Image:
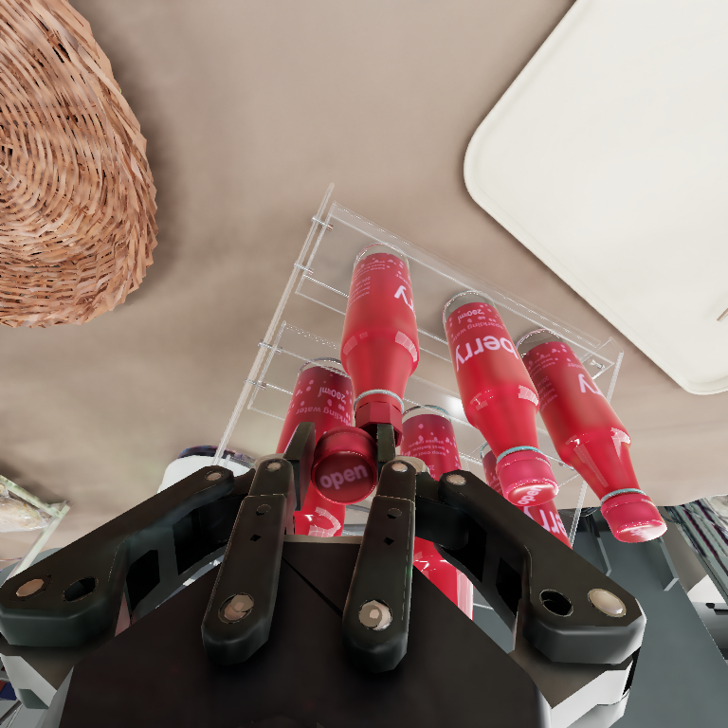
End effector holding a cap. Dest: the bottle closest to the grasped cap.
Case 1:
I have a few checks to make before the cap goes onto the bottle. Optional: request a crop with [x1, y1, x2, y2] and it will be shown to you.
[220, 330, 420, 530]
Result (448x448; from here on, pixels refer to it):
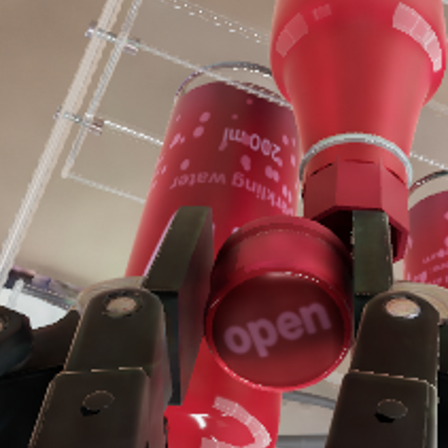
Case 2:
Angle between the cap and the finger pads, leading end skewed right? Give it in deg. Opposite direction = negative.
0
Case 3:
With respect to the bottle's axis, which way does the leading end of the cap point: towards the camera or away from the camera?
away
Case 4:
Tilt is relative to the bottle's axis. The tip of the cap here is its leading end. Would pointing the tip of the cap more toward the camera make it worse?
No
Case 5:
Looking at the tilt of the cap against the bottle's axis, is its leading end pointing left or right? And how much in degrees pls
1 degree left
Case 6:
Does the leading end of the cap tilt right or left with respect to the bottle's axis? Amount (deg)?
1 degree left
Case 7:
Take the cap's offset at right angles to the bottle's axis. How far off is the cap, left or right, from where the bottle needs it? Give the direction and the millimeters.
14.0 mm left
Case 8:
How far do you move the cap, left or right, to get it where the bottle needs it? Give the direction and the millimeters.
14.0 mm right
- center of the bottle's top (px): (353, 241)
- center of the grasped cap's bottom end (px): (283, 279)
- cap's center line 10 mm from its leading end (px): (280, 308)
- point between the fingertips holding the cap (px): (286, 256)
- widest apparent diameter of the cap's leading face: 143 px
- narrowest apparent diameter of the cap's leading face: 125 px
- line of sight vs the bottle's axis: 52 degrees
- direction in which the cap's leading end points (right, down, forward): [0.01, -0.30, 0.95]
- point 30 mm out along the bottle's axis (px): (351, 373)
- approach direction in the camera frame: [0.05, -0.64, 0.77]
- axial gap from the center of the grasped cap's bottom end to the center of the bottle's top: 9.9 mm
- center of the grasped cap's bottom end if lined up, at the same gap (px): (352, 280)
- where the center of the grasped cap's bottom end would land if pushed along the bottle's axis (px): (287, 240)
